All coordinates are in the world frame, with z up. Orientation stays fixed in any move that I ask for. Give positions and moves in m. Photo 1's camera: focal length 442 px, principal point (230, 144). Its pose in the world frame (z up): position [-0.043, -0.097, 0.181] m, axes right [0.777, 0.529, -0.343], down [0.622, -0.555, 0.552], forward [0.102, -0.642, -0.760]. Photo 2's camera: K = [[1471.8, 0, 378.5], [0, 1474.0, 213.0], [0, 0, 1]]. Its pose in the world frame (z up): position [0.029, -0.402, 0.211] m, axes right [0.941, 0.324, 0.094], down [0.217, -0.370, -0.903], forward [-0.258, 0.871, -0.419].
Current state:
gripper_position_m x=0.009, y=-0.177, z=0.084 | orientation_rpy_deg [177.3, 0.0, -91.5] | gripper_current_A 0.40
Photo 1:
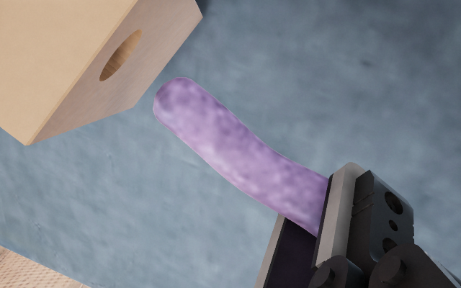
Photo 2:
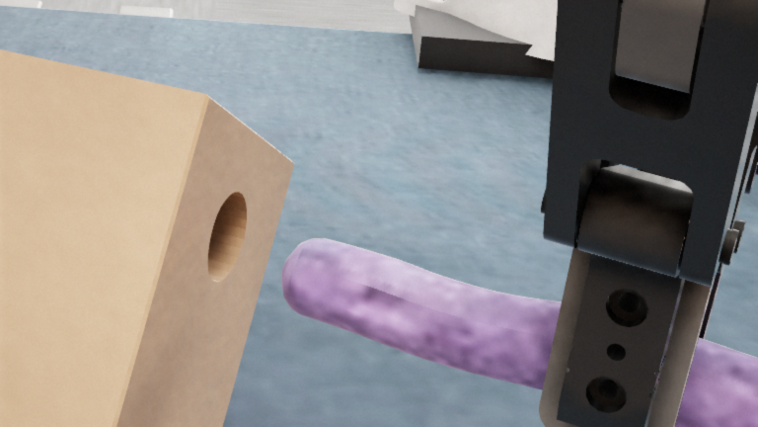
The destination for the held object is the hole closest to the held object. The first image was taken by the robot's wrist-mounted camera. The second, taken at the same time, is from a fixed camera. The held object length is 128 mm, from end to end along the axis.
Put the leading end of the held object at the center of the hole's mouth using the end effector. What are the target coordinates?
x=-0.004, y=-0.175, z=0.086
